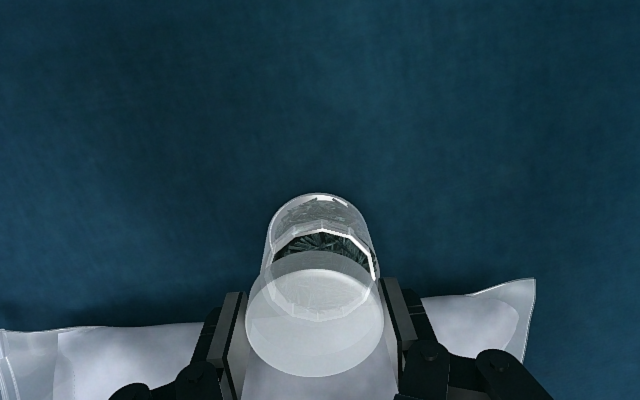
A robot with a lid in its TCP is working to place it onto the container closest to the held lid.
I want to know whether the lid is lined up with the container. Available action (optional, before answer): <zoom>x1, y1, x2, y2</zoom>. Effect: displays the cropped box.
<zoom>190, 150, 440, 400</zoom>
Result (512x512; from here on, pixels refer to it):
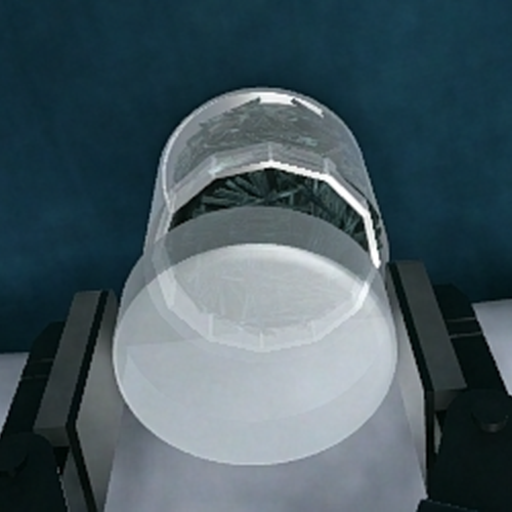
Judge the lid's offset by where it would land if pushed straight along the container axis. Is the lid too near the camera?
No
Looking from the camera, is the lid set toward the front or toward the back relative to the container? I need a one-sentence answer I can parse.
It is set toward the back.
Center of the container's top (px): (266, 261)
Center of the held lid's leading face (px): (254, 320)
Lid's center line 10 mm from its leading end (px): (255, 355)
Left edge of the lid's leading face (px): (120, 327)
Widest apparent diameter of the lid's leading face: 268 px
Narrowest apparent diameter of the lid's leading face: 214 px
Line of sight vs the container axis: 34.6 degrees
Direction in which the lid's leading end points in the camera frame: [-0.03, -0.42, 0.91]
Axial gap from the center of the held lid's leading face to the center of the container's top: 10.7 mm
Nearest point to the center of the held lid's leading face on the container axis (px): (268, 292)
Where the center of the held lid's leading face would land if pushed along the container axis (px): (253, 288)
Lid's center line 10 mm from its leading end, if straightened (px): (255, 354)
